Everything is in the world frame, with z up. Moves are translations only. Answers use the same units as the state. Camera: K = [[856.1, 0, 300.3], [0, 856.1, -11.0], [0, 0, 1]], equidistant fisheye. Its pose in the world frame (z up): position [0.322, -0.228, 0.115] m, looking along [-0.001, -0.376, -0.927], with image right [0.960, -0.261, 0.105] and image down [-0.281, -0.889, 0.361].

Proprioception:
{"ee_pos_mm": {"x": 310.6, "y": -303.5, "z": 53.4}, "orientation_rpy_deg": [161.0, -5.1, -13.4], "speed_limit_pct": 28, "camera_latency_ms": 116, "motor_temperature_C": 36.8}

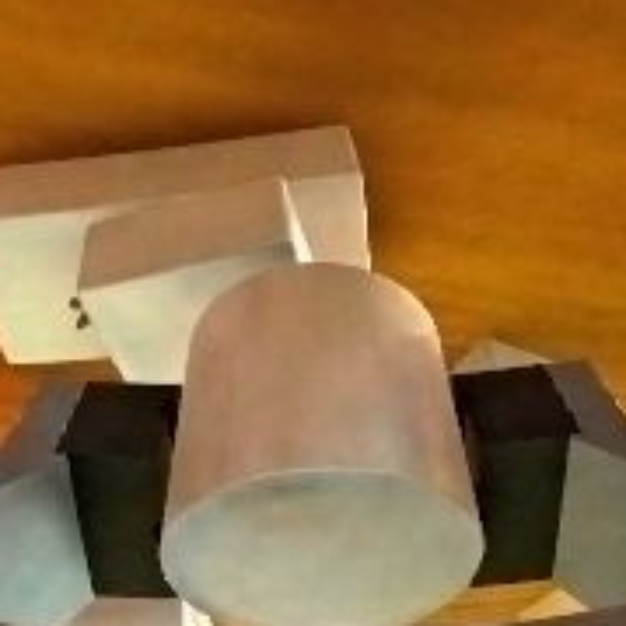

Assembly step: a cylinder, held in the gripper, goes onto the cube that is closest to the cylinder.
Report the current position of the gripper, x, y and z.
{"x": 310.6, "y": -303.5, "z": 53.4}
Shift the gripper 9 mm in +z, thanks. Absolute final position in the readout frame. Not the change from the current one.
{"x": 310.6, "y": -303.5, "z": 62.4}
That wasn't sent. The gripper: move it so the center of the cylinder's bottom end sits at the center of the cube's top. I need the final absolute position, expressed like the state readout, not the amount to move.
{"x": 296.7, "y": -311.0, "z": 39.0}
